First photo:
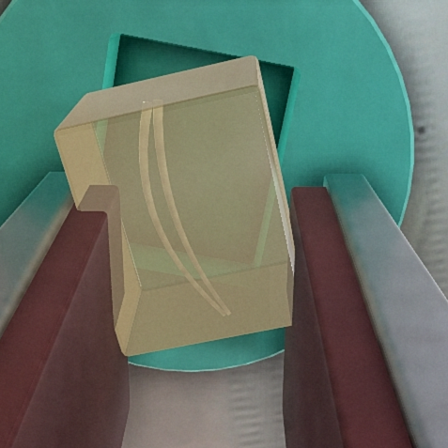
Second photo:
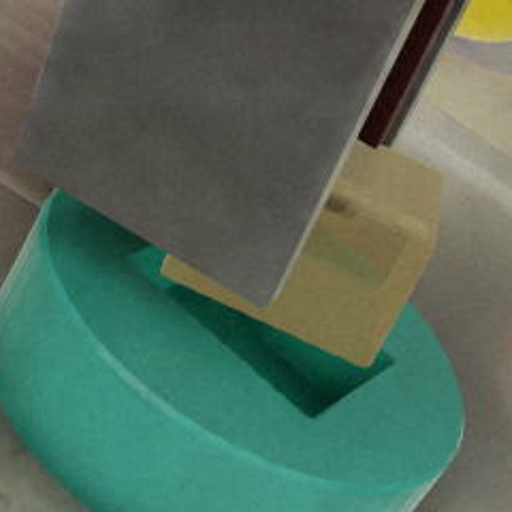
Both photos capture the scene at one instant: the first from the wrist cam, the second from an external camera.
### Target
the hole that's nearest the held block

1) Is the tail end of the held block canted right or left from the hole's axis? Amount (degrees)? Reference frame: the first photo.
1° left
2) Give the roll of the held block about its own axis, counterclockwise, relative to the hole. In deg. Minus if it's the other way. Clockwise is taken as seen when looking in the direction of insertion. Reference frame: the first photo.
+23
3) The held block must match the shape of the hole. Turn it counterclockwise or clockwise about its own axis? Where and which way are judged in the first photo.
Clockwise
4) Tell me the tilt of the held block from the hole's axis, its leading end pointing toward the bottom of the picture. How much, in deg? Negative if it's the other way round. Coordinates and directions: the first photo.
-6
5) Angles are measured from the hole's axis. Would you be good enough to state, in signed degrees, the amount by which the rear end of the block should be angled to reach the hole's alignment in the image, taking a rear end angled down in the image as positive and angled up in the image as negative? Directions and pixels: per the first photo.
-6°
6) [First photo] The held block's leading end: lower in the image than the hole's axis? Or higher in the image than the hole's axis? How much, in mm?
0.6 mm lower
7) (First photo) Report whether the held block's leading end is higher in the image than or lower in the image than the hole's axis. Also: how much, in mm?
0.6 mm lower
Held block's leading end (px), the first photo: (195,179)
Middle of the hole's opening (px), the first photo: (186,166)
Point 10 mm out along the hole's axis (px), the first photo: (180,188)
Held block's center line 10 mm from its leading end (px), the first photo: (189,215)
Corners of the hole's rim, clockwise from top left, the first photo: (110,31), (302,68), (255,289), (78,257)
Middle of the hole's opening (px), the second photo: (267,311)
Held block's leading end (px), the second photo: (276,284)
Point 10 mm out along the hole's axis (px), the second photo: (318,232)
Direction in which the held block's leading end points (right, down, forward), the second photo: [-0.44, 0.73, 0.52]
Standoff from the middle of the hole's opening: 3.6 mm
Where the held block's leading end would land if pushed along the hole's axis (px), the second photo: (258,312)
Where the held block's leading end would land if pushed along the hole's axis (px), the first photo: (196,172)
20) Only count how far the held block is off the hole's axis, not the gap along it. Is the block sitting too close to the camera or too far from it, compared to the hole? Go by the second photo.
Too close
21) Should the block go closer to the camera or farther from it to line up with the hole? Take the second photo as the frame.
Farther
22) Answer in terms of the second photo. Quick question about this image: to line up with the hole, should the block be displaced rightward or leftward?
It should be displaced rightward.
